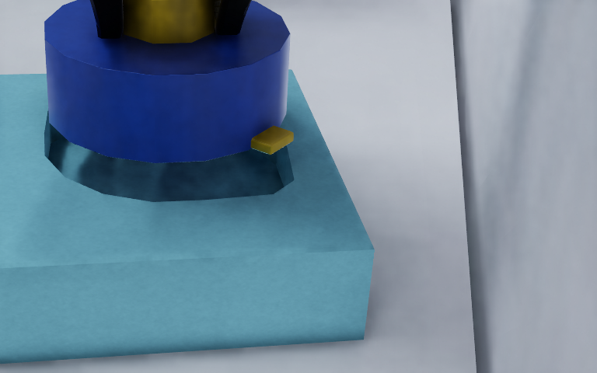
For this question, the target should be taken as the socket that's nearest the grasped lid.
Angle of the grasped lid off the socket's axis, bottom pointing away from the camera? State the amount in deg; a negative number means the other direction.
-1.2
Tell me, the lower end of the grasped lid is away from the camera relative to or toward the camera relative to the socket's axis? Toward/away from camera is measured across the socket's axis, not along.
Away
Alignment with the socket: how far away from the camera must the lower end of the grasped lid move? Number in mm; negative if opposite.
-5
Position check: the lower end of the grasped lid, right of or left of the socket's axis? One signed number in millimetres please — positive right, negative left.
0
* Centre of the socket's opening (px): [166, 140]
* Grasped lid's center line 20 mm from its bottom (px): [167, 47]
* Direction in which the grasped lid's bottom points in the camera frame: [-0.05, 0.88, 0.48]
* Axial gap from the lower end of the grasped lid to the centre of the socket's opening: 8 mm
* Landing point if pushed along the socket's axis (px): [167, 132]
